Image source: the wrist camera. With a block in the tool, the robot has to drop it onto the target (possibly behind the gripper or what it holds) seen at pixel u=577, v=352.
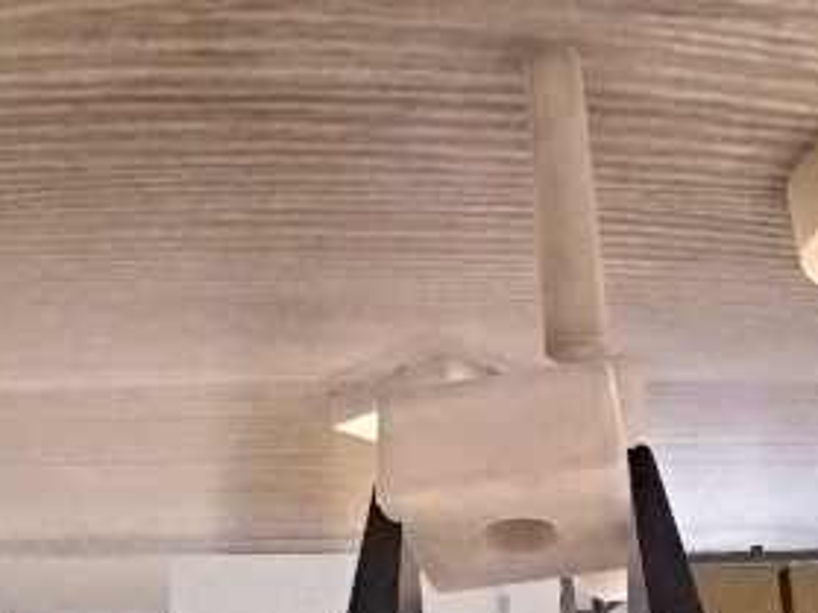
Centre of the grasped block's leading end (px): (512, 434)
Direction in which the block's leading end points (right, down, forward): [-0.04, -0.87, 0.50]
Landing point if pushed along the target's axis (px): (509, 370)

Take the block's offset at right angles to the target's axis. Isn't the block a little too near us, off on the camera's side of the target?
No

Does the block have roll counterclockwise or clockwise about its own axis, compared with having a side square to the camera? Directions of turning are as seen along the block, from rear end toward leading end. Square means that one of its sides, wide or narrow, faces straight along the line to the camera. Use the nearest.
Counterclockwise

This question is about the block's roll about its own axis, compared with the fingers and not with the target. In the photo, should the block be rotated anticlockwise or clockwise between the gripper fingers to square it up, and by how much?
It should be rotated 9° clockwise between the fingers.

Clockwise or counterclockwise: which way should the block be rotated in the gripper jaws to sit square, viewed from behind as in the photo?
Clockwise

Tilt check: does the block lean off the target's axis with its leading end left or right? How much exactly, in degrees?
1 deg left

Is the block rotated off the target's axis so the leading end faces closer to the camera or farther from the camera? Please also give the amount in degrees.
14 deg farther

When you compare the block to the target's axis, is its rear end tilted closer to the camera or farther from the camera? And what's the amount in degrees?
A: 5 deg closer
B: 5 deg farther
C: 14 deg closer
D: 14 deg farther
C
